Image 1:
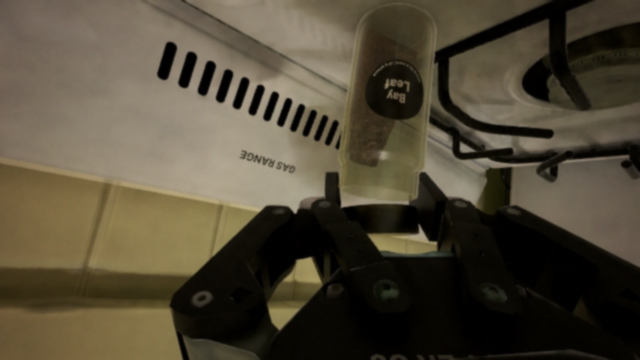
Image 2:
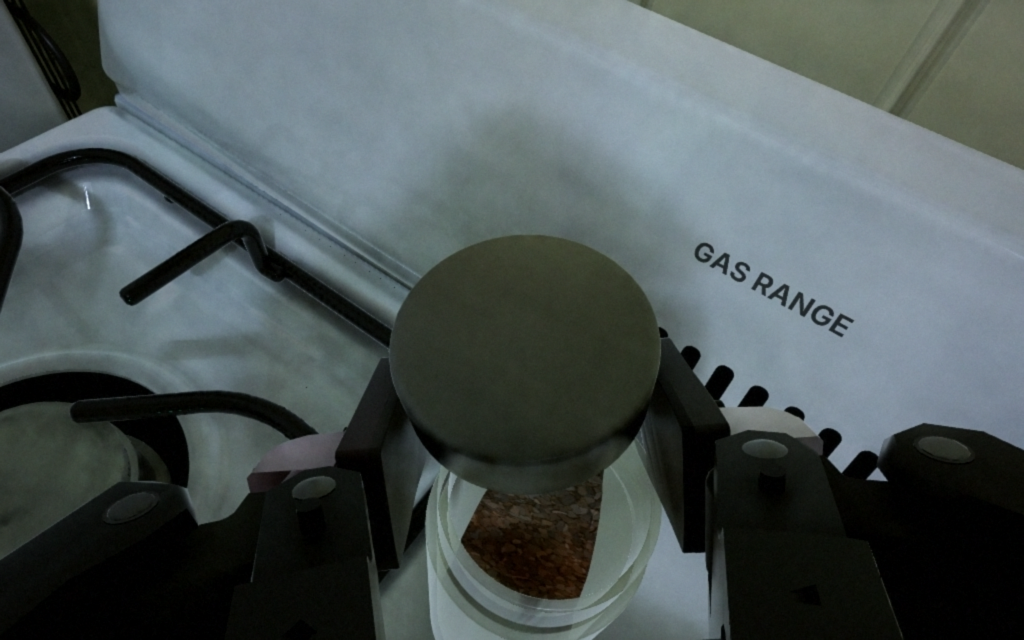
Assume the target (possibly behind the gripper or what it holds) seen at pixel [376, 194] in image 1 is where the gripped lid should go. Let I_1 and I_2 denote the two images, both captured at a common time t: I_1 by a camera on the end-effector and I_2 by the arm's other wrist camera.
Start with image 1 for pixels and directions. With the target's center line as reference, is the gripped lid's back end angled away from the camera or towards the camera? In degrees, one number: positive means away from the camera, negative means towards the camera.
-1
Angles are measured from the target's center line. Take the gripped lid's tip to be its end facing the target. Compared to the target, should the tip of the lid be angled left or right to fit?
Right.
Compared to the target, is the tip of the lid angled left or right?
Left.
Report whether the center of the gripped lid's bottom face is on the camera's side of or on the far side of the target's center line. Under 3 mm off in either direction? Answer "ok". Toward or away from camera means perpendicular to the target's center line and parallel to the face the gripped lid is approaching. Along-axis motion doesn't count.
Far side
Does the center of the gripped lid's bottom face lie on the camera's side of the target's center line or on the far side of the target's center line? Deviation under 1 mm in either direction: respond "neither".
Far side
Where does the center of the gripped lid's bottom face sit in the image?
[375, 209]
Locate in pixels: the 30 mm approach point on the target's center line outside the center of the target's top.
[369, 256]
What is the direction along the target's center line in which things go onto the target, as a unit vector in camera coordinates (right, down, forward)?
[0.15, -0.97, 0.18]
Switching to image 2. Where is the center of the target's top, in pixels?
[551, 488]
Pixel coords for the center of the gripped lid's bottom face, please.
[526, 376]
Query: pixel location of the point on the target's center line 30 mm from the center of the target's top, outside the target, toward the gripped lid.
[584, 400]
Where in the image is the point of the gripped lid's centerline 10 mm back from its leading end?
[524, 346]
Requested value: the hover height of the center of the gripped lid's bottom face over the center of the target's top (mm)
5.3
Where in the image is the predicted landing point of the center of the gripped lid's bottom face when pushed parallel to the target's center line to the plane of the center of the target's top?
[523, 391]
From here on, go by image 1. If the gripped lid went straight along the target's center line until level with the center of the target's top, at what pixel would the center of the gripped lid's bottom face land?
[376, 199]
